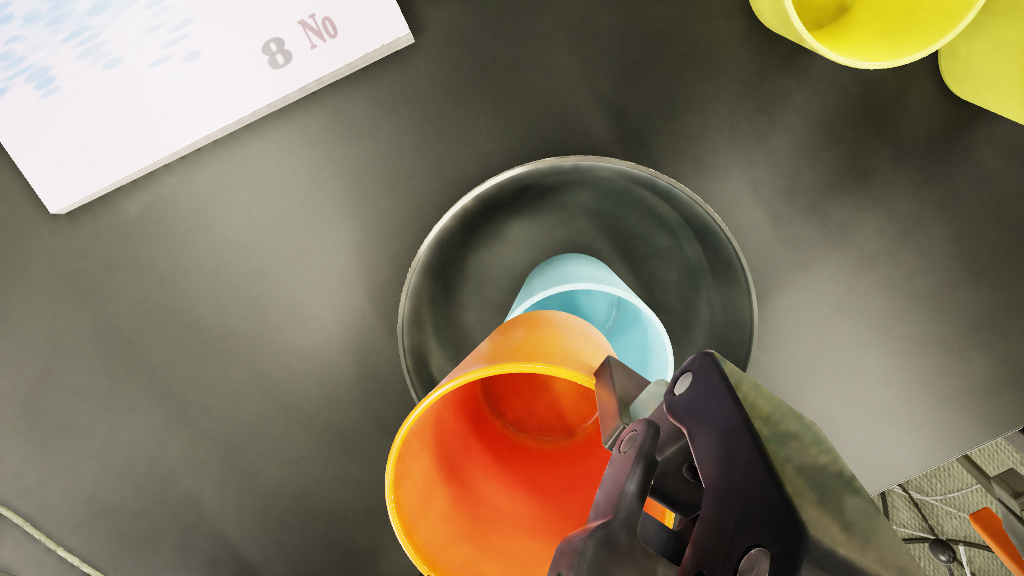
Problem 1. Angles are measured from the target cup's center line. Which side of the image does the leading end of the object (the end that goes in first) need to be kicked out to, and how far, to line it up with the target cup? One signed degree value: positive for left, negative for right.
5°
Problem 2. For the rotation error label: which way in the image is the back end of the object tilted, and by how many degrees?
Left, 5°
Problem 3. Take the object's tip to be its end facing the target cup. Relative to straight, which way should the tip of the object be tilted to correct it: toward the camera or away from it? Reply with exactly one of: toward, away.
toward
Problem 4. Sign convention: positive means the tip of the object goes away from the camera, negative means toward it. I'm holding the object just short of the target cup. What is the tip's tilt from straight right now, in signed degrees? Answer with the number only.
4
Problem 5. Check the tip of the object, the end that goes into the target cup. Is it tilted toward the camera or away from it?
Away from it
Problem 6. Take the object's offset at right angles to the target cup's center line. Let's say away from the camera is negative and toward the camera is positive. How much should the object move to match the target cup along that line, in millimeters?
-13 mm
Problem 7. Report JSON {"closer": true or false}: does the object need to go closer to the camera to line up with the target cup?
{"closer": false}
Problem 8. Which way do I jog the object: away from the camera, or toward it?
away
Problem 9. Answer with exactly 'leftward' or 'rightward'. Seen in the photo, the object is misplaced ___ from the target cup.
leftward
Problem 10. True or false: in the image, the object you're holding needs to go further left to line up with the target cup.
False
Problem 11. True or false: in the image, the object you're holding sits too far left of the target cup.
True
